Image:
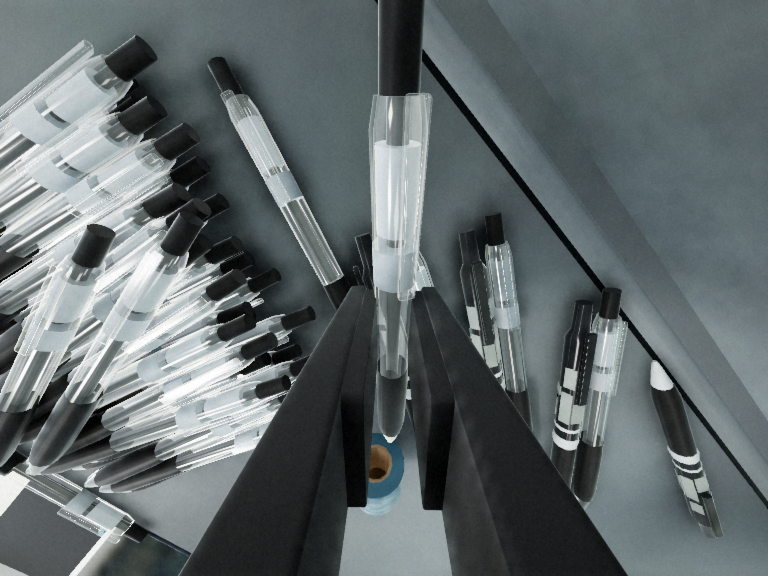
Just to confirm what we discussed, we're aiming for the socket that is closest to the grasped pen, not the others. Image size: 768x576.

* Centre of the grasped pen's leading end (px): (390, 440)
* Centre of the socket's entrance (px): (375, 462)
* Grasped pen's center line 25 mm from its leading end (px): (390, 413)
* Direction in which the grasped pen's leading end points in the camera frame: [0.00, 0.78, 0.62]
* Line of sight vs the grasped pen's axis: 22 degrees
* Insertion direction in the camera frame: [0.00, 0.76, 0.65]
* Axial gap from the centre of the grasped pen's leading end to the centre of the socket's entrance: 1.8 mm
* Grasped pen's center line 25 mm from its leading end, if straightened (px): (391, 415)
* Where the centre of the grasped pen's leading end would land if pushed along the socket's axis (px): (390, 441)

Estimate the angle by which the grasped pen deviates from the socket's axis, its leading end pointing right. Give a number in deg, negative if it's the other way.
0

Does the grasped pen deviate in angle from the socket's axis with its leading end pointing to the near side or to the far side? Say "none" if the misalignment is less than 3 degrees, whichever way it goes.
none

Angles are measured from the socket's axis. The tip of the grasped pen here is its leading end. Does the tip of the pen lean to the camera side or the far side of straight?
It leans to the camera side, by 2°.

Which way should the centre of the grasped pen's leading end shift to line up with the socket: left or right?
Left

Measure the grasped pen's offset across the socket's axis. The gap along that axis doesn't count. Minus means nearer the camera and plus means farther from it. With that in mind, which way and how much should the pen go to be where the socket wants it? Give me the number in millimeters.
-8.4 mm

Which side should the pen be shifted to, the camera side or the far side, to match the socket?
The camera side, 8.4 mm.
